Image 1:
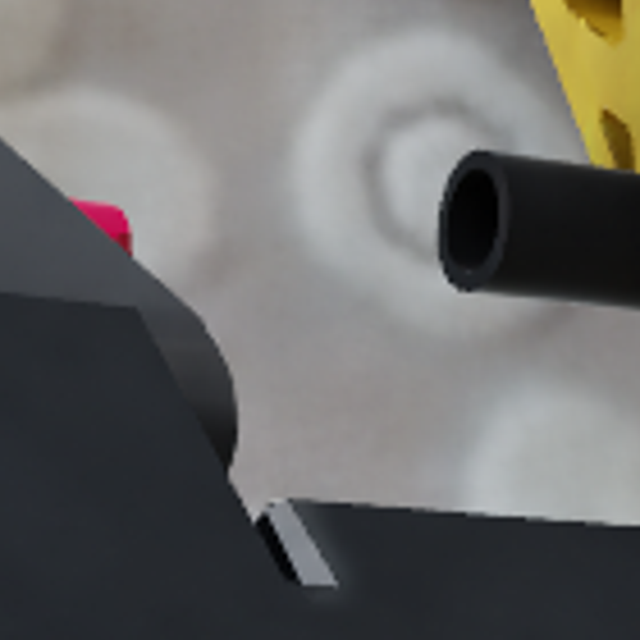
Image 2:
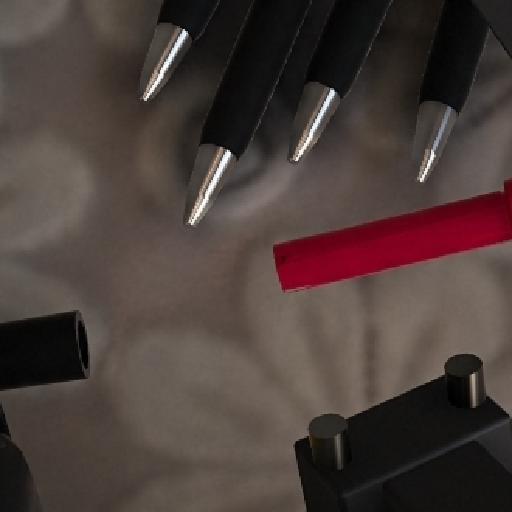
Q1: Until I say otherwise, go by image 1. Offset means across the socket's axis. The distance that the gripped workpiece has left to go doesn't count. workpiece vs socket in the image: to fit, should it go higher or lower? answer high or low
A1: high

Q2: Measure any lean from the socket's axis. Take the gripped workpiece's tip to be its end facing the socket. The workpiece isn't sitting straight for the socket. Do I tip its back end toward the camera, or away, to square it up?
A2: Away

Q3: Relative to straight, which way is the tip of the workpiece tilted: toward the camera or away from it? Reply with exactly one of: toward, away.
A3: away

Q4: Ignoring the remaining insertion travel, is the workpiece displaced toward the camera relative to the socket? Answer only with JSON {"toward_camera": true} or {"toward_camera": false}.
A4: {"toward_camera": true}
